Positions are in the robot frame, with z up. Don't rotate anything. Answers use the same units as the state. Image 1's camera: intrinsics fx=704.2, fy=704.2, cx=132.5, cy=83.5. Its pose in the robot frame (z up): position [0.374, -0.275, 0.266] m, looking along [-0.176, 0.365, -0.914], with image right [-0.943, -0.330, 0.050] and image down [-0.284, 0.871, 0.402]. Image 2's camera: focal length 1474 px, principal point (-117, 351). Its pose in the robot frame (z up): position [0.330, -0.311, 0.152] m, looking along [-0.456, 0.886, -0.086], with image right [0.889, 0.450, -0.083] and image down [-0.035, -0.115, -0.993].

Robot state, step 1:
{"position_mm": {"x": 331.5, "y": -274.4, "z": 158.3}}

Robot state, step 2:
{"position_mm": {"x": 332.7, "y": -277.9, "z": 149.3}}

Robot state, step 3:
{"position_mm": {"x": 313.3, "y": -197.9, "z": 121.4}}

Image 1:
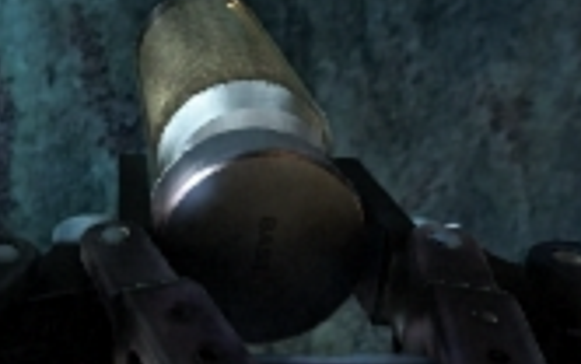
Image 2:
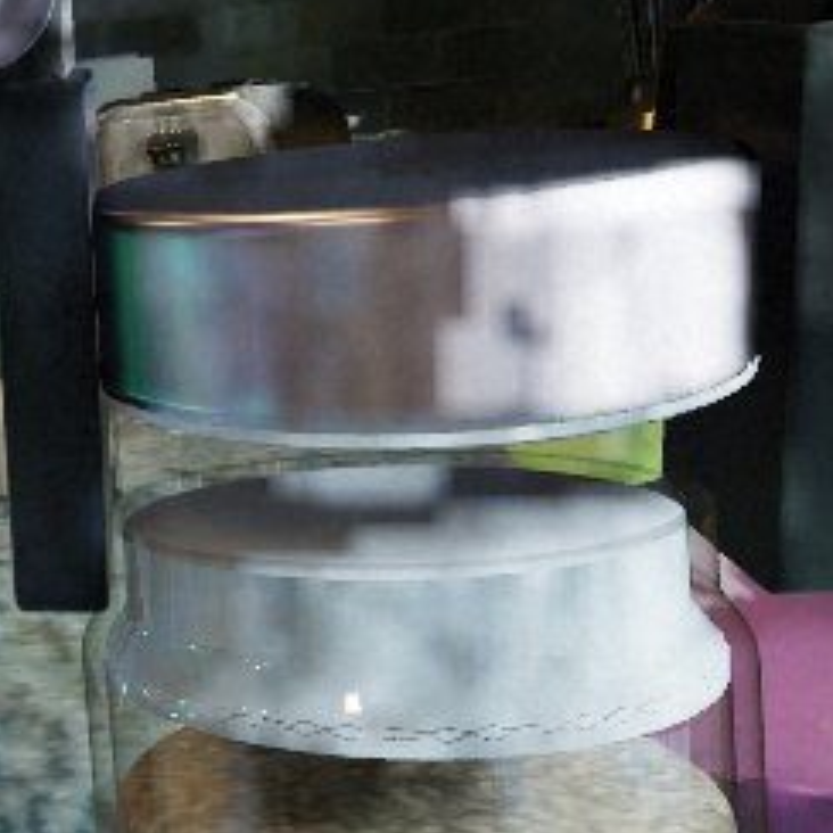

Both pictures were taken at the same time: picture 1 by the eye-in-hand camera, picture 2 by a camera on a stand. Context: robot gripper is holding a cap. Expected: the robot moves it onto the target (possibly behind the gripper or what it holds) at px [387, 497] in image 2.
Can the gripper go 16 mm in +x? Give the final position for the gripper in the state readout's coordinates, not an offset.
{"x": 329.3, "y": -197.9, "z": 121.4}
